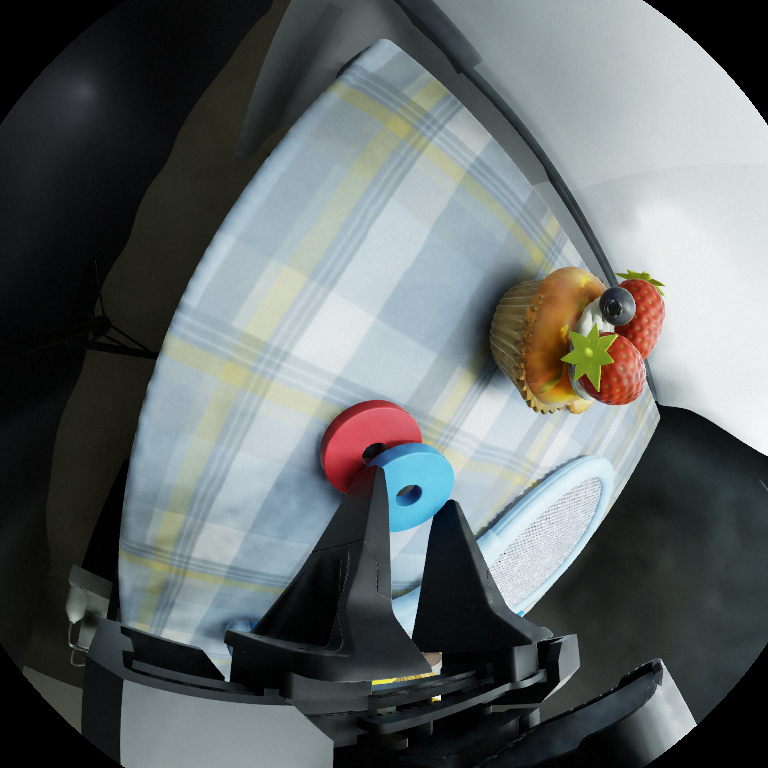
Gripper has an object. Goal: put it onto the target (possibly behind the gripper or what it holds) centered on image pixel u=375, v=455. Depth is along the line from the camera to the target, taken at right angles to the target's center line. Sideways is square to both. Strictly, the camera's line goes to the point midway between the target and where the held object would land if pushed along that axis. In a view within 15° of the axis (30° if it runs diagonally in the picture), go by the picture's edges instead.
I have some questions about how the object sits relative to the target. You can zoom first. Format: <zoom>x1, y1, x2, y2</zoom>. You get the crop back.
<zoom>270, 360, 480, 570</zoom>
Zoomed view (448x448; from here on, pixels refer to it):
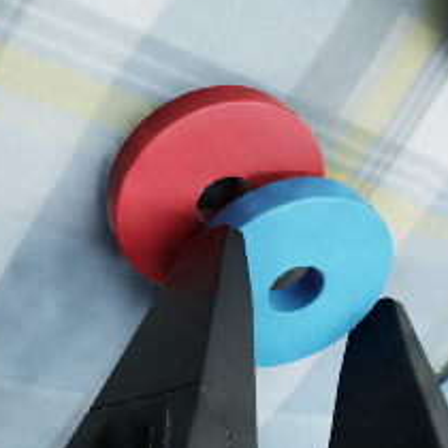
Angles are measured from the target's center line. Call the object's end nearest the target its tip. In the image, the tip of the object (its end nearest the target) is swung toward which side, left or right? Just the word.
right
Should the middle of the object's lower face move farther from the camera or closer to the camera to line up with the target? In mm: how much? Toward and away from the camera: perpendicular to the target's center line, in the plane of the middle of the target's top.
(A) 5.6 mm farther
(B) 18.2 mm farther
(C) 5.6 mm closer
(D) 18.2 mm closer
D
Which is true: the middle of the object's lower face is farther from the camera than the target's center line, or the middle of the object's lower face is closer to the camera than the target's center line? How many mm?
18.2 mm farther
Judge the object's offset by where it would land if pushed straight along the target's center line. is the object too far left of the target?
no
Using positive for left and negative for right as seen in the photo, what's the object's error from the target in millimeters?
-1.4 mm
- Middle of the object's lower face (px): (281, 266)
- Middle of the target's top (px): (225, 204)
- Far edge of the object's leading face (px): (321, 320)
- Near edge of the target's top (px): (168, 125)
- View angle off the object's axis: 46°
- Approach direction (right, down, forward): [-0.39, -0.34, 0.85]
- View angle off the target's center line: 40°
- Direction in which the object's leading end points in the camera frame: [-0.34, -0.36, 0.87]
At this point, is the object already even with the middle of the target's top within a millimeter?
No
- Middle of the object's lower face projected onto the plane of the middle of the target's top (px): (271, 253)
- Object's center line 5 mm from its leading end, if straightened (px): (292, 281)
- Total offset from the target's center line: 18.3 mm
